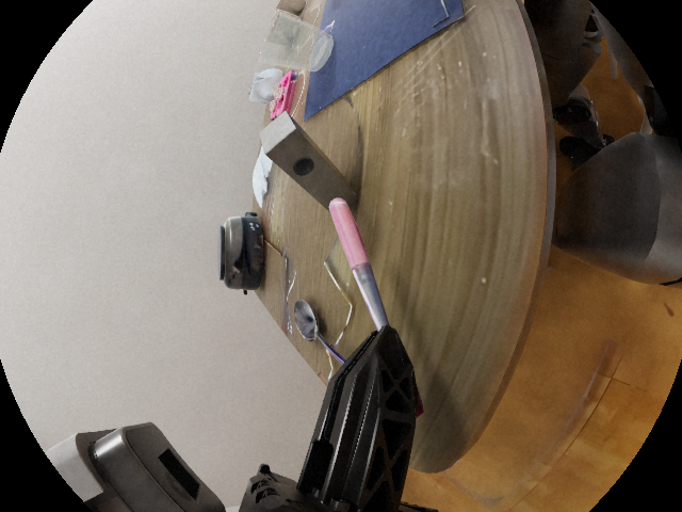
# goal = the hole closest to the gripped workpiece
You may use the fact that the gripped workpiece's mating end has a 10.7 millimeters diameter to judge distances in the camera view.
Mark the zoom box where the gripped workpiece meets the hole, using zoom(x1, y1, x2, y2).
zoom(260, 120, 420, 280)
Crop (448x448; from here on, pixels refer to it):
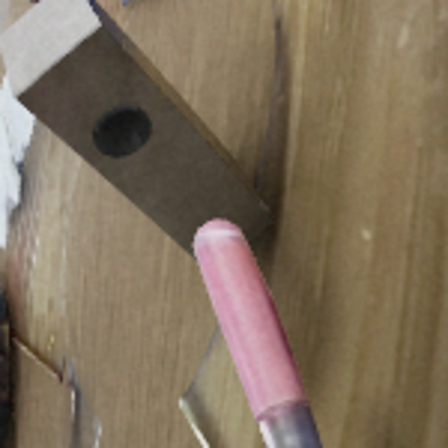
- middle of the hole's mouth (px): (122, 131)
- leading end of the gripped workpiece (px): (212, 227)
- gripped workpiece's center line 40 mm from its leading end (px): (276, 397)
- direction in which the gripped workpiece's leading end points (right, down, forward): [-0.29, -0.85, 0.43]
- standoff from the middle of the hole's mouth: 33.3 mm
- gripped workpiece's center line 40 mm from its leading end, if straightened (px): (292, 374)
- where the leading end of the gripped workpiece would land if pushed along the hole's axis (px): (166, 143)
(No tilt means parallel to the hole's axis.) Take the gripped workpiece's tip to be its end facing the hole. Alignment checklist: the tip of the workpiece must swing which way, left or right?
left
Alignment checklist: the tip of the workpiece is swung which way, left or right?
right
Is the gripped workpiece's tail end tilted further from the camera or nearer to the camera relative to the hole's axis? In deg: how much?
further, 7.5°
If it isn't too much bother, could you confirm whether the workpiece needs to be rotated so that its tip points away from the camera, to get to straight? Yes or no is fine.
Yes
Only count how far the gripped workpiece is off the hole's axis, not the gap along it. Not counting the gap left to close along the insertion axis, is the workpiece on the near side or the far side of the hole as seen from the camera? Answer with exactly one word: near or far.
far
